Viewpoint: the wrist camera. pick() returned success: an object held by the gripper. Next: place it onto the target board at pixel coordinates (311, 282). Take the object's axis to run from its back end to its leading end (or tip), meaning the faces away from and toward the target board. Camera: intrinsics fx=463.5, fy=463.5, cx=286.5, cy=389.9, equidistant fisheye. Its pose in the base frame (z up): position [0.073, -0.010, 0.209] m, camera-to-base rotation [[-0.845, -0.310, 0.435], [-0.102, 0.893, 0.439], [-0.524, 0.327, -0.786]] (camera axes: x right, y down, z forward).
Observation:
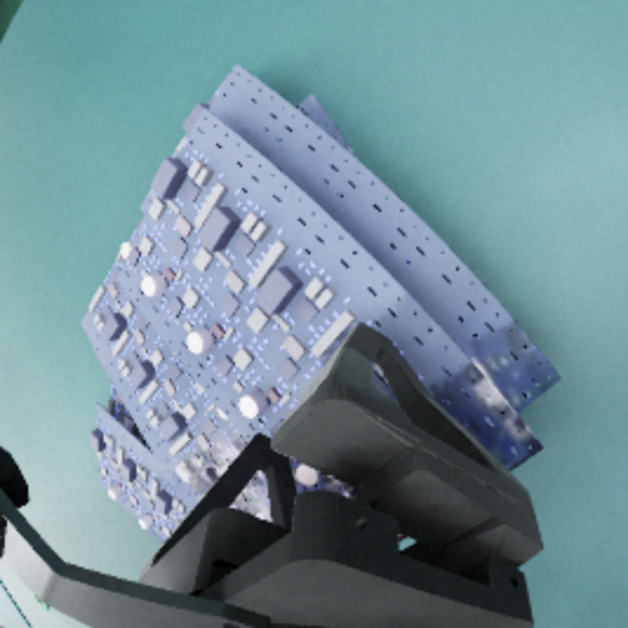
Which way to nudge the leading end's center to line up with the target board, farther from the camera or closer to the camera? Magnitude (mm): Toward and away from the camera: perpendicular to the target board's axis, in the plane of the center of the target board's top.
Closer, 11.5 mm
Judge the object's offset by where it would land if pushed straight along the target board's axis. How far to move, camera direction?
11.5 mm toward the camera.
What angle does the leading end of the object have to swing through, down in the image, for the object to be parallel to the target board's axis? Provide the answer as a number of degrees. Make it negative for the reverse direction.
-2
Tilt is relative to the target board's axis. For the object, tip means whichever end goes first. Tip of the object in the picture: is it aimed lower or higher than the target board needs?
lower
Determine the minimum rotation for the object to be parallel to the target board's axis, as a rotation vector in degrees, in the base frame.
[-1, -1, 0]
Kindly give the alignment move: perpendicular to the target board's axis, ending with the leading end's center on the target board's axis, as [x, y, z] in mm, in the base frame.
[-0.2, -21.9, 0.0]
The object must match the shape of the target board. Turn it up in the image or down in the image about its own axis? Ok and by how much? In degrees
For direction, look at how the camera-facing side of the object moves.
Down, 2°
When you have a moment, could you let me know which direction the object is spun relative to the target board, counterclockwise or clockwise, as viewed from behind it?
Counterclockwise
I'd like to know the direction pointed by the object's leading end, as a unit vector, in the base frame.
[-0.02, 0.02, -1.00]
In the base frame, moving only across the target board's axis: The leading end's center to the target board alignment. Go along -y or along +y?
-y
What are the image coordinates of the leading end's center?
x=284, y=341
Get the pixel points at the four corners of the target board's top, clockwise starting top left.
x=237, y=63, x=563, y=380, x=377, y=508, x=140, y=231
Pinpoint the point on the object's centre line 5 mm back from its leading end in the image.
x=277, y=343
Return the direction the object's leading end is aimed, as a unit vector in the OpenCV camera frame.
[0.54, -0.30, 0.79]
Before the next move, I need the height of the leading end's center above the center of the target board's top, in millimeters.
17.3 mm
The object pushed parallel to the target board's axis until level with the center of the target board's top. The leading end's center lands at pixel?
x=305, y=331
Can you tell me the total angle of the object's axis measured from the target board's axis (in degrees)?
2°
